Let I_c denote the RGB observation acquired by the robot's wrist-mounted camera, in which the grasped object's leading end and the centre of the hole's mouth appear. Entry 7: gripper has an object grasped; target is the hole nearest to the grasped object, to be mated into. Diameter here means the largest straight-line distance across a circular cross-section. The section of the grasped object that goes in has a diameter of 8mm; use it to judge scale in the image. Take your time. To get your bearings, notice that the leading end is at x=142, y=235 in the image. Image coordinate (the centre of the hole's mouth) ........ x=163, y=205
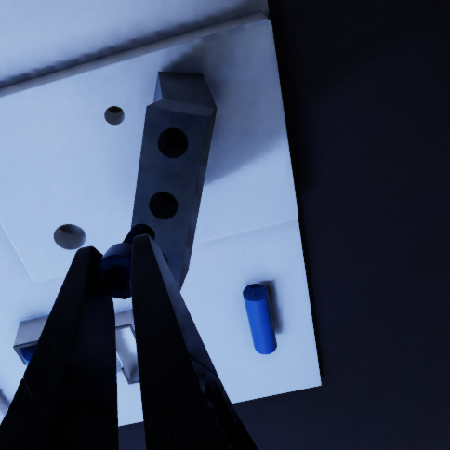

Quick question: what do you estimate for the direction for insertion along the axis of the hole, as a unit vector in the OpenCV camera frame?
[0.24, -0.28, 0.93]

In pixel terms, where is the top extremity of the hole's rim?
x=163, y=191

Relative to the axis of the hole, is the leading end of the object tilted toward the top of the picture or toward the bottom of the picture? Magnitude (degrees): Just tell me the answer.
up, 0.7°

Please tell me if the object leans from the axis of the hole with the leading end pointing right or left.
left

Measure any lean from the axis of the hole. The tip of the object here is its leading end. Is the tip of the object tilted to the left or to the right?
The tip is tilted to the left.

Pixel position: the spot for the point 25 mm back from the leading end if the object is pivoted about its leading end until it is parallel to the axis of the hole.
x=117, y=270

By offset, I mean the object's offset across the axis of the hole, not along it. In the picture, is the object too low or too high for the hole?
It's too low in the picture.

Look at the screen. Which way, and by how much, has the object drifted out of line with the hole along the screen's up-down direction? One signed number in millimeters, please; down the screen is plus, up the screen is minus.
+3.6 mm

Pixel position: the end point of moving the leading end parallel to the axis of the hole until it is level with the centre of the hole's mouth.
x=156, y=215

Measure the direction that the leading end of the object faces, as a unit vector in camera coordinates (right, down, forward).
[0.20, -0.30, 0.93]

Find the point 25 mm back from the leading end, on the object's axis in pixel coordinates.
x=122, y=271
